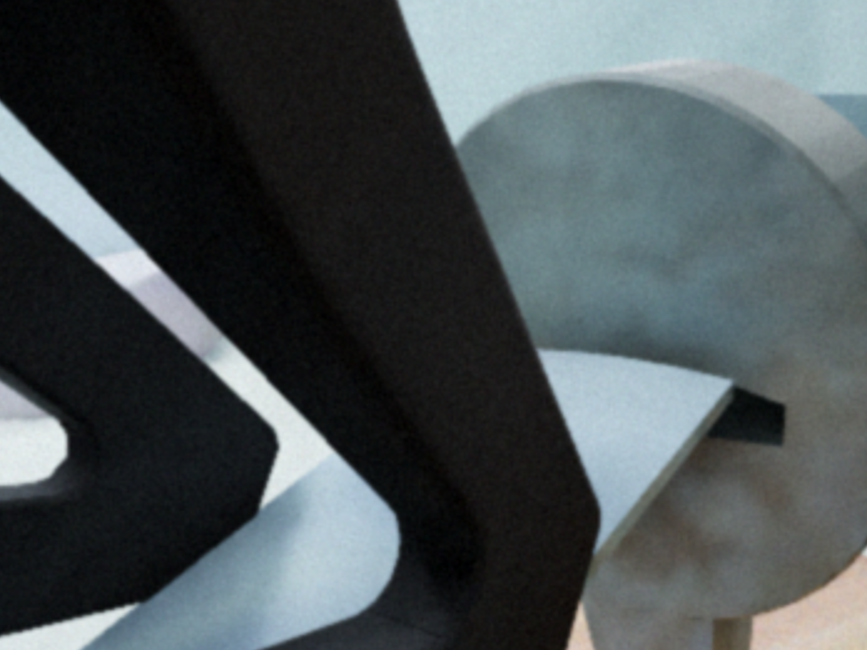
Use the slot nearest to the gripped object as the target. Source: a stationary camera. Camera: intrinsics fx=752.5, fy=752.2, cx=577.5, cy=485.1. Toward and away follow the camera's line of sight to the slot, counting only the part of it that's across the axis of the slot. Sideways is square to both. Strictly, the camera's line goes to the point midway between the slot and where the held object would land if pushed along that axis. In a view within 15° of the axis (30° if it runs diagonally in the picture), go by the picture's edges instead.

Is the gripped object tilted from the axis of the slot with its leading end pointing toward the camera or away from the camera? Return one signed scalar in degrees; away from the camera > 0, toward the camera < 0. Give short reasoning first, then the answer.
If it were straight, the gripped object would be seen about 40° from end-on
It's seen about 46° from end-on
Its back end leans 46 - 40 = 6° away from the camera, so its leading end points toward the camera
=> -6
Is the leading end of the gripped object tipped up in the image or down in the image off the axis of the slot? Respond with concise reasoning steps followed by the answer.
Leading end at (583, 367)
30 mm back along its center line: (394, 546)
If it were straight, that would be at (382, 504)
The difference has a component of 41.6 px down in the image
At about 12.43 px/mm, that's 41.6 / 12.43 = 3.3 mm
Its back end leans asin(3.3 / 30) = 6° that way, so its leading end points up in the image
=> up
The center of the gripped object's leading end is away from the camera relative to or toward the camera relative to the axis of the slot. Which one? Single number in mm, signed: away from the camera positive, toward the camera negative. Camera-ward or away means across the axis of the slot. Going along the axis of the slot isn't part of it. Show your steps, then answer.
Leading end at (583, 367), slot at (613, 392)
Gap along the axis ≈ 1.5 mm
Pushed straight in, it lands at (590, 362)
Its miss has a component of 0.6 px away from the camera
Scale that way ≈ 7.2 px/mm
Offset = 0.6 / 7.2 = 0.1 mm
=> 0.1
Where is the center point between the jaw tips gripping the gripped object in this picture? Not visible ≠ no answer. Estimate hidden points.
(380, 544)
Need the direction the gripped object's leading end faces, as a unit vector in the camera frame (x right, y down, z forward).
[0.52, -0.59, 0.61]
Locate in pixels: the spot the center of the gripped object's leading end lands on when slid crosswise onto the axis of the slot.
(606, 397)
